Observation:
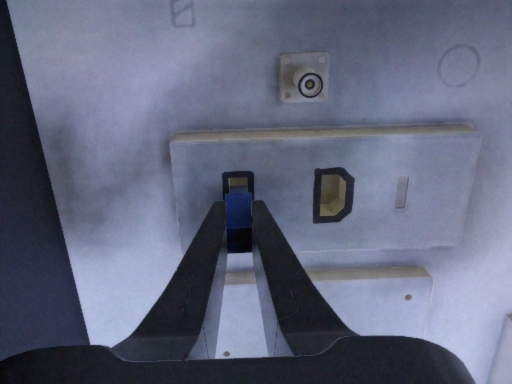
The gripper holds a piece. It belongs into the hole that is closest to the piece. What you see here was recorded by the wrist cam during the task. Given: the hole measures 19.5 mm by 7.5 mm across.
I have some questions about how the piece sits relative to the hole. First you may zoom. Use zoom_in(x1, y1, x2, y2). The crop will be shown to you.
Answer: zoom_in(190, 150, 290, 250)
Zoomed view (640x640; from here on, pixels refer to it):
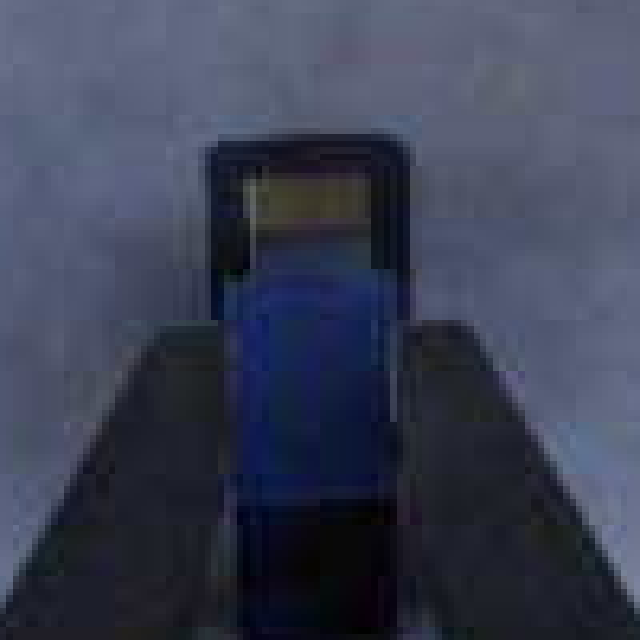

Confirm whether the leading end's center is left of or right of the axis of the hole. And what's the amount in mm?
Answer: Right, 0.2 mm

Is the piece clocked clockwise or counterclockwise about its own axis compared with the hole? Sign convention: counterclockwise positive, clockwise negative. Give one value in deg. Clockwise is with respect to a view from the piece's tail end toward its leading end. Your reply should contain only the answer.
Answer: +1

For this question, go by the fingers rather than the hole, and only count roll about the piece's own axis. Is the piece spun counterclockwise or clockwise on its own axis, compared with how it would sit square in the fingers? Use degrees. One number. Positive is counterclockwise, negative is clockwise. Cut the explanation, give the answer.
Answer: +2

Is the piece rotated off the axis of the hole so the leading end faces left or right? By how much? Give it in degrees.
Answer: Left, 1°

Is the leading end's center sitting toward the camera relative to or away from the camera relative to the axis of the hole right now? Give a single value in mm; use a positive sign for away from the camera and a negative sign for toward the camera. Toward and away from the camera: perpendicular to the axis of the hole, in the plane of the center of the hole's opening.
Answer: +2.8

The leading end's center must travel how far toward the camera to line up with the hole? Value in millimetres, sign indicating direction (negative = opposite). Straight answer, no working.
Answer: +2.8
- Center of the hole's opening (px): (313, 322)
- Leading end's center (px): (316, 364)
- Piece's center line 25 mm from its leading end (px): (320, 575)
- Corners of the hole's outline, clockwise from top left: (244, 177), (370, 173), (379, 459), (259, 463)
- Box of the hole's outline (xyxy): [244, 173, 379, 463]
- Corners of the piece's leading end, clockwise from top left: (253, 230), (363, 225), (375, 492), (270, 497)
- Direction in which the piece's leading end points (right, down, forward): [-0.05, -0.42, 0.91]
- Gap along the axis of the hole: 0.1 mm
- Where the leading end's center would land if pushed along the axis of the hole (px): (316, 363)
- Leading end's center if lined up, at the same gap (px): (313, 323)
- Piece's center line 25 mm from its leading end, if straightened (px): (314, 574)
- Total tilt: 1°
